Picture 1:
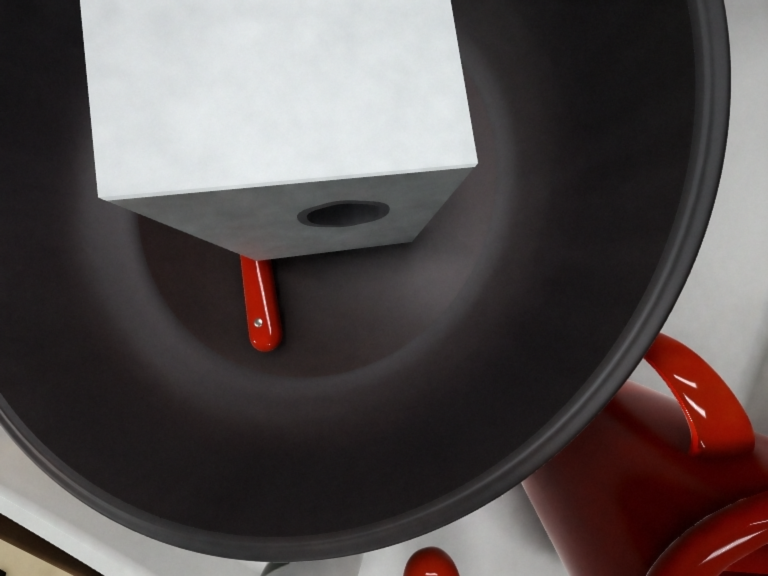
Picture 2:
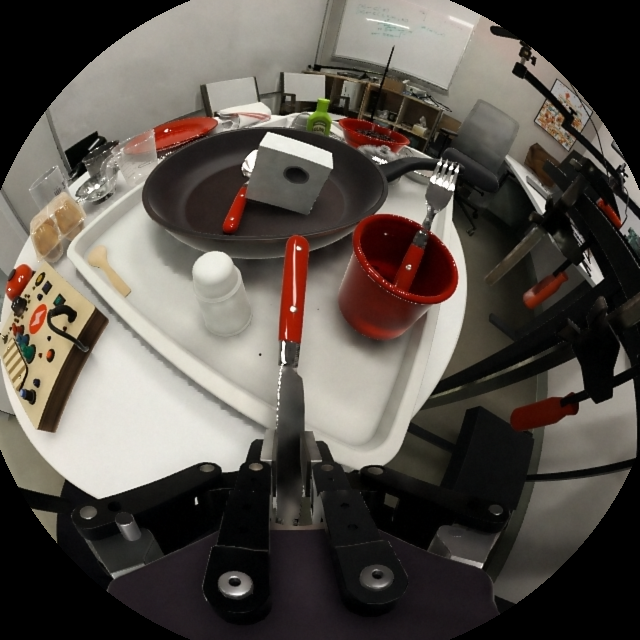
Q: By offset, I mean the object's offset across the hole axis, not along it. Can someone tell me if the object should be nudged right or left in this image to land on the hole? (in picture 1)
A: It should be nudged left.
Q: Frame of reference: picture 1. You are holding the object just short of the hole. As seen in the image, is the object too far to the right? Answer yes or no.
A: Yes
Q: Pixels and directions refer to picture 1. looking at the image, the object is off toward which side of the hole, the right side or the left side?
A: the right side
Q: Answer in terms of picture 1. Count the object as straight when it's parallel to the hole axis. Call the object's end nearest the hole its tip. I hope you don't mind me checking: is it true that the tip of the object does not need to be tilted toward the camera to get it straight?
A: Yes
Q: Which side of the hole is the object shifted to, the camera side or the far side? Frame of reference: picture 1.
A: The camera side, 1.8 mm.
